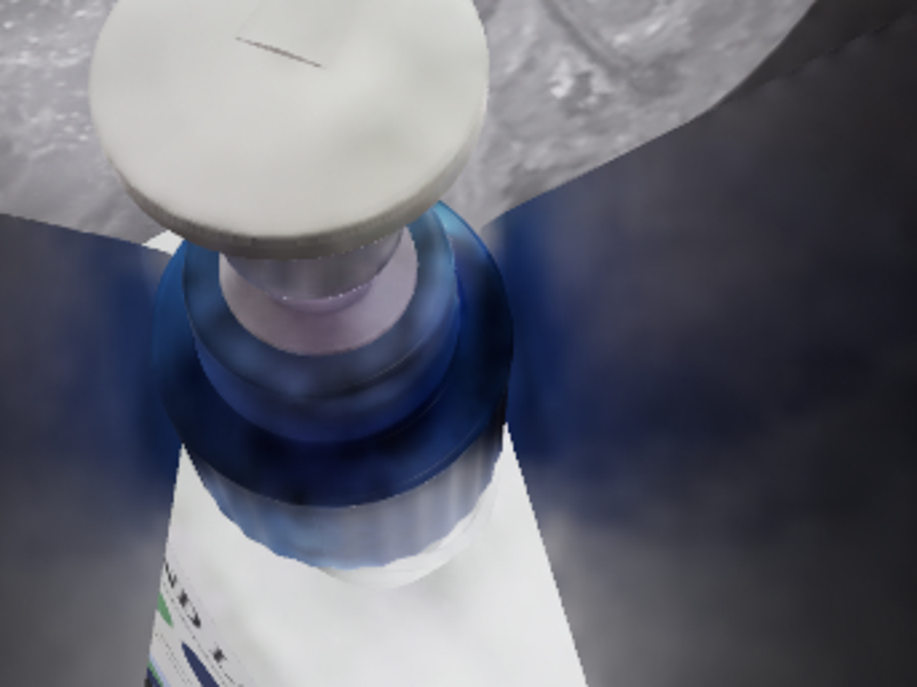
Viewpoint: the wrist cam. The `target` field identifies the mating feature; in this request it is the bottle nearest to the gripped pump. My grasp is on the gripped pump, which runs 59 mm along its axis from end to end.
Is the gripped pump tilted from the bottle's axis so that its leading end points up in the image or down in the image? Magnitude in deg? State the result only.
down, 4°

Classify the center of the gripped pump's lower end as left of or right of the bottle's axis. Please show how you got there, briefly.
Leading end at (342, 408), bottle at (391, 452)
Gap along the axis ≈ 28.0 mm
Pushed straight on, it lands at (292, 476)
Its miss has a component of 101.1 px left
Scale that way ≈ 8.35 px/mm
Offset = 101.1 / 8.35 = 12.1 mm
So: left

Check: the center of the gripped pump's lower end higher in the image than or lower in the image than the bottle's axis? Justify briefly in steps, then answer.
Leading end at (342, 408), bottle at (391, 452)
Gap along the axis ≈ 28.0 mm
Pushed straight on, it lands at (292, 476)
Its miss has a component of 26.9 px down in the image
Scale that way ≈ 8.69 px/mm
Offset = 26.9 / 8.69 = 3.1 mm
So: lower

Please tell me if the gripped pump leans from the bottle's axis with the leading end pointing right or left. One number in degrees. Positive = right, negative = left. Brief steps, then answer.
Leading end at (342, 408)
50 mm back along its center line: (296, 122)
If it were straight, that would be at (517, 168)
The difference has a component of 208.7 px left
At about 16.08 px/mm, that's 208.7 / 16.08 = 13.0 mm
Its rear end leans asin(13.0 / 50) = 15° that way, so its leading end points right
So: 15
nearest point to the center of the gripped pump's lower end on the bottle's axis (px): (461, 380)
